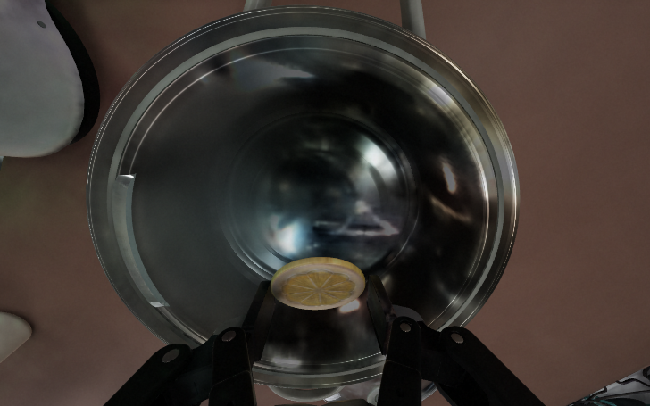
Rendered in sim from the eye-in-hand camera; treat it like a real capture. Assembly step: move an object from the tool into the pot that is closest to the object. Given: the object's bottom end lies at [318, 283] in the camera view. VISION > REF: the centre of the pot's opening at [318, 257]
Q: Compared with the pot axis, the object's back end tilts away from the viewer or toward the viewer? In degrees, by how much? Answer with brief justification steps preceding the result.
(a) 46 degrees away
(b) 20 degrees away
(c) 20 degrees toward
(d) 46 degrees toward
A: If it were straight, the object would be seen about 41° from end-on
It's seen about 61° from end-on
Its back end leans 61 - 41 = 20° away from the viewer, so its leading end points toward the viewer
=> b
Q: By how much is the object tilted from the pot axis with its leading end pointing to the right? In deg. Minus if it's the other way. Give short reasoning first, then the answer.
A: Leading end at [318, 283]
10 mm back along its center line: [319, 298]
If it were straight, that would be at [318, 295]
The difference has a component of 0.4 px to the right
At about 1.68 px/mm, that's 0.4 / 1.68 = 0.2 mm
Its back end leans asin(0.2 / 10) = 1° that way, so its leading end points to the left
=> -1
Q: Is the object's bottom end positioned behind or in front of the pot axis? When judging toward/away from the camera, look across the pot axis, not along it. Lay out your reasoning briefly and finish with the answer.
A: Leading end at [318, 283], pot at [318, 257]
Gap along the axis ≈ 10.6 mm
Pushed straight in, it lands at [319, 272]
Its miss has a component of 15.4 px away from the viewer
Scale that way ≈ 1.23 px/mm
Offset = 15.4 / 1.23 = 12.5 mm
=> Behind
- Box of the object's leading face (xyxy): [271, 255, 364, 304]
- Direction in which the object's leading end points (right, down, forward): [-0.06, -0.67, 0.74]
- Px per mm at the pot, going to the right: 1.5
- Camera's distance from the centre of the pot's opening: 14.0 cm
